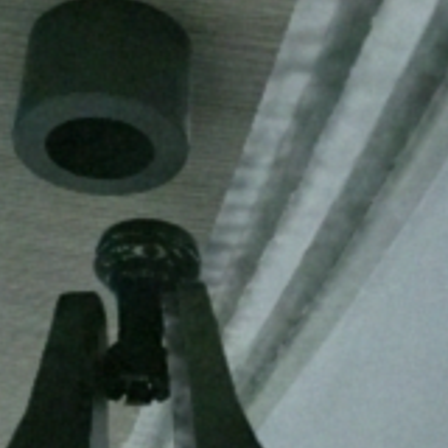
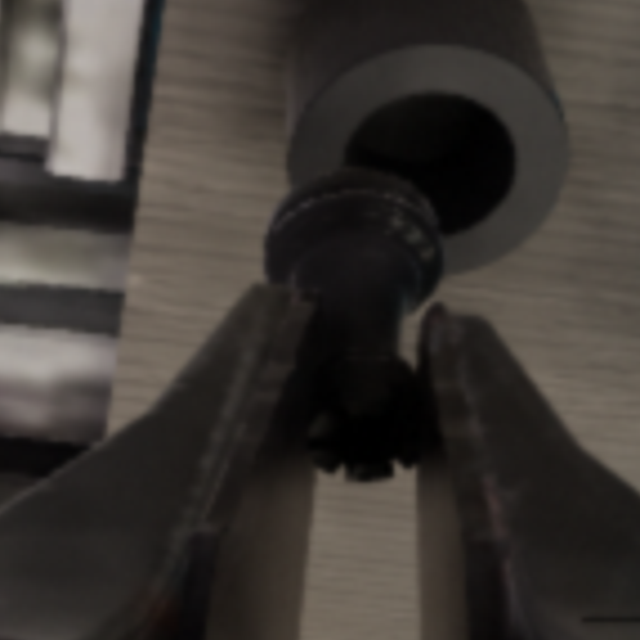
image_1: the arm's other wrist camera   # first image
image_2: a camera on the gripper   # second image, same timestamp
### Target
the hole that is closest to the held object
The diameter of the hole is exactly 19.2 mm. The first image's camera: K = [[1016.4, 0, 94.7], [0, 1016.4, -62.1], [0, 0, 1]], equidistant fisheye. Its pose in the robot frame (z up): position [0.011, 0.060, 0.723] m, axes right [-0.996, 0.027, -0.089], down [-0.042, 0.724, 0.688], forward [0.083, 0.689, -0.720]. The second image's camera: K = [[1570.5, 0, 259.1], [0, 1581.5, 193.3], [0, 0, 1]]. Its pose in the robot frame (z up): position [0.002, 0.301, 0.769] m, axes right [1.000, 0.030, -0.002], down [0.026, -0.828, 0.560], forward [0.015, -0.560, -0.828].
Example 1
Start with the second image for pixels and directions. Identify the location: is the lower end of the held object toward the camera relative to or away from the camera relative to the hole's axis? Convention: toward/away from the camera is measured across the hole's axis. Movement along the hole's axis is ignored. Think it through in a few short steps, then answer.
The second image: leading end at [351, 232], hole at [428, 167]
The first image: leading end at [148, 247], hole at [99, 149]
Let g be the gap along the axis, d the offset away from the second image's camera, and s the offset to the right in the second image
s ≈ -8.9 mm
In the second image it looks 5.2 mm out along the axis: 0.55 g + 0.83 d + 0.04 s = 5.2
In the first image it looks 15.4 mm out along the axis: 0.83 g - 0.54 d + 0.14 s = 15.4
Solving: g = 17.1 mm, d = -4.6 mm
=> toward

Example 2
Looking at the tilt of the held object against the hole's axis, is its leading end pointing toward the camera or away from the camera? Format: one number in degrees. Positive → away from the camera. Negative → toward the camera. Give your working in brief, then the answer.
If it were straight, the held object would be seen about 36° from end-on
It's seen about 42° from end-on
Its back end leans 42 - 36 = 6° away from the camera, so its leading end points toward the camera
=> -6

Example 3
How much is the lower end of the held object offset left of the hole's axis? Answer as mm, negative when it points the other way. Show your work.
Leading end at [351, 232], hole at [428, 167]
Gap along the axis ≈ 17.1 mm
Pushed straight in, it lands at [343, 141]
Its miss has a component of 81.2 px left
Scale that way ≈ 9.13 px/mm
Offset = 81.2 / 9.13 = 8.9 mm
=> +8.9
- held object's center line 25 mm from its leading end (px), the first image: [136, 378]
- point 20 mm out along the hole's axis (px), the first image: [89, 249]
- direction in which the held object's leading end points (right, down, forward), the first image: [0.11, -0.61, 0.79]
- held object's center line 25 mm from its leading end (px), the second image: [366, 422]
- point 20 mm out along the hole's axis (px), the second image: [446, 277]
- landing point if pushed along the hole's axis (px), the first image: [154, 162]

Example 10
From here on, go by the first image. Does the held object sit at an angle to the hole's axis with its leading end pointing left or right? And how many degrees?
right, 1°
